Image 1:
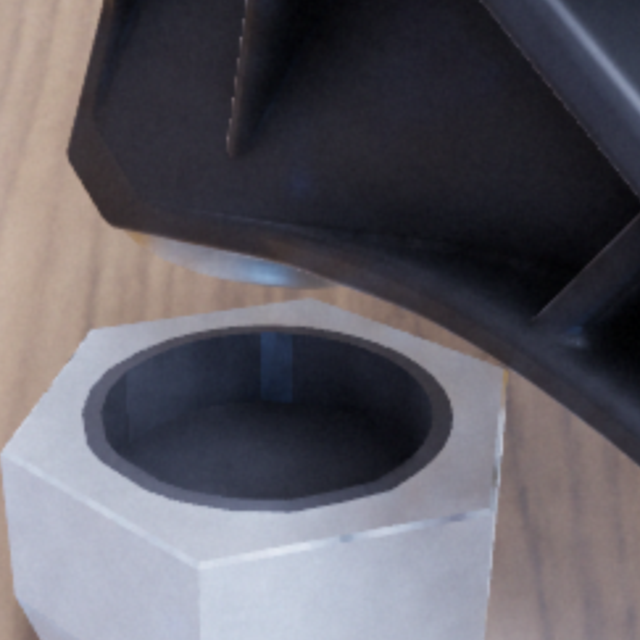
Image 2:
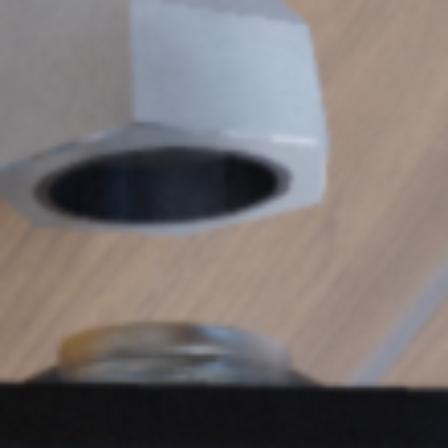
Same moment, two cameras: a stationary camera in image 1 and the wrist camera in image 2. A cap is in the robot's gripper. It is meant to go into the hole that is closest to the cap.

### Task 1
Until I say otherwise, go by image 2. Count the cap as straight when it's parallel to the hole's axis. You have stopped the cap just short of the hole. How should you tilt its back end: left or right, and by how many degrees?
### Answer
Right, 4.2°
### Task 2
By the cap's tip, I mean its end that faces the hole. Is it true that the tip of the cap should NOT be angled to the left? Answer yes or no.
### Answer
no
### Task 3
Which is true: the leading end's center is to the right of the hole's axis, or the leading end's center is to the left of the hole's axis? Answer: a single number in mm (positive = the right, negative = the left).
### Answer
0.7
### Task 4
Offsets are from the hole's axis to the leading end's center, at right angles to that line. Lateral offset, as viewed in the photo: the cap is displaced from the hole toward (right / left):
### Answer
Right
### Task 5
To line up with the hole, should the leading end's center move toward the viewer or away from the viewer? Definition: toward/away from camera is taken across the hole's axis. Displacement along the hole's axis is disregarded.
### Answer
away
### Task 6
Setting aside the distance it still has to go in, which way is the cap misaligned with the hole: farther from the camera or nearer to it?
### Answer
Nearer
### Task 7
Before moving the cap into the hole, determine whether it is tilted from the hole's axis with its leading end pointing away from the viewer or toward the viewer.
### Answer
away
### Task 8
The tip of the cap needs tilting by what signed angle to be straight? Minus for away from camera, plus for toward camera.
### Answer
+4.9°
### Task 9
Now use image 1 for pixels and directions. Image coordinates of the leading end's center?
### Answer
(270, 221)
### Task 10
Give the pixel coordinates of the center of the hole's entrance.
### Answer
(265, 407)
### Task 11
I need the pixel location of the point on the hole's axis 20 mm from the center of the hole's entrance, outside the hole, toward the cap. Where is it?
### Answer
(264, 273)
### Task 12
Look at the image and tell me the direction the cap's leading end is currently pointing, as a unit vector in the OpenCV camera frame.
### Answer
[-0.08, 0.90, 0.44]
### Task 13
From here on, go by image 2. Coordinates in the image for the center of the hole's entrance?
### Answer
(164, 191)
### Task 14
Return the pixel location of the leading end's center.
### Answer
(176, 350)
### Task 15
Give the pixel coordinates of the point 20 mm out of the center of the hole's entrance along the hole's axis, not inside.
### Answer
(169, 302)
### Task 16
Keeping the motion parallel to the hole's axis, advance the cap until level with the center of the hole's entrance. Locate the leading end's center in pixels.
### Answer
(167, 188)
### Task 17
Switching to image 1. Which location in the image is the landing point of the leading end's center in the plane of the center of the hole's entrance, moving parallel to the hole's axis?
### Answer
(270, 414)
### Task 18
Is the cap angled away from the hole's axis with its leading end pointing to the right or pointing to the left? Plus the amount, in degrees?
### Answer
6.4° left
